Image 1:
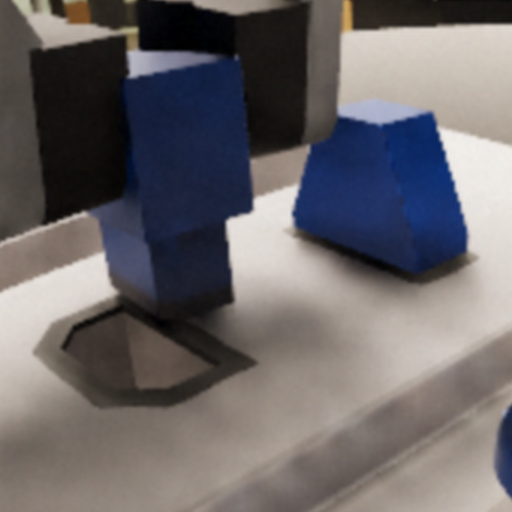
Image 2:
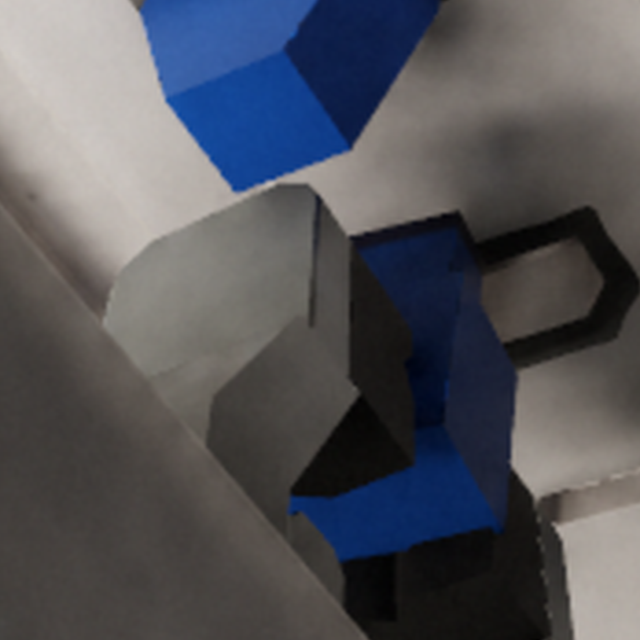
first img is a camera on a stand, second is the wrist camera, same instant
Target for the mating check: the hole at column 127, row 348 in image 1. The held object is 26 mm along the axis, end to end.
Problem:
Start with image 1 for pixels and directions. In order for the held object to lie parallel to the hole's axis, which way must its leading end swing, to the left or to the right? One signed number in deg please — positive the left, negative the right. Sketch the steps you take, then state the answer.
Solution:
Leading end at [165, 290]
20 mm back along its center line: [140, 117]
If it were straight, that would be at [142, 118]
The difference has a component of 1.6 px to the left
At about 9.77 px/mm, that's 1.6 / 9.77 = 0.2 mm
Its back end leans asin(0.2 / 20) = 1° that way, so its leading end points to the right
Final answer: 1
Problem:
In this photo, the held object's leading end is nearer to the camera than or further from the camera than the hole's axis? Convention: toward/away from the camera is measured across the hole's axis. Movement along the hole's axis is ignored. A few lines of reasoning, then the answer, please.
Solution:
Image 1: leading end at [165, 290], hole at [127, 348]
Image 2: leading end at [389, 264], hole at [505, 306]
Let g be the gap along the axis, d the offset away from image 1's camera, and s the offset to the right in image 1
s ≈ 5.0 mm
In image 1 it looks 5.7 mm out along the axis: 0.87 g + 0.48 d - 0.02 s = 5.7
In image 2 it looks -10.3 mm across the axis (right is positive): -1.0 d + 0.02 s = -10.3
Solving: g = 0.9 mm, d = 10.4 mm
Final answer: Further
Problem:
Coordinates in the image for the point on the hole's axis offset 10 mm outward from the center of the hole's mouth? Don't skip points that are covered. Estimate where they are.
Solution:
[112, 258]
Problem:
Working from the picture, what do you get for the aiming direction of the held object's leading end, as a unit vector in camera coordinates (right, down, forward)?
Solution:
[0.11, 0.81, 0.57]
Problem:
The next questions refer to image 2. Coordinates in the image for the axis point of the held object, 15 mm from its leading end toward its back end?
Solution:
[364, 393]
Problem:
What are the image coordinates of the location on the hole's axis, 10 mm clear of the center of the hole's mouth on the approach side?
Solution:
[501, 389]
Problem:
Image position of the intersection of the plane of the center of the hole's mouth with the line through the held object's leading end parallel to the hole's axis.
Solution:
[390, 257]
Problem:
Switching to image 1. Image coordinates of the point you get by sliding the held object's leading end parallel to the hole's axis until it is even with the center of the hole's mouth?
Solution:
[166, 297]
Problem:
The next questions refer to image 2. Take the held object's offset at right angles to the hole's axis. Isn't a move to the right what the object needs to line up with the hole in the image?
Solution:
Yes
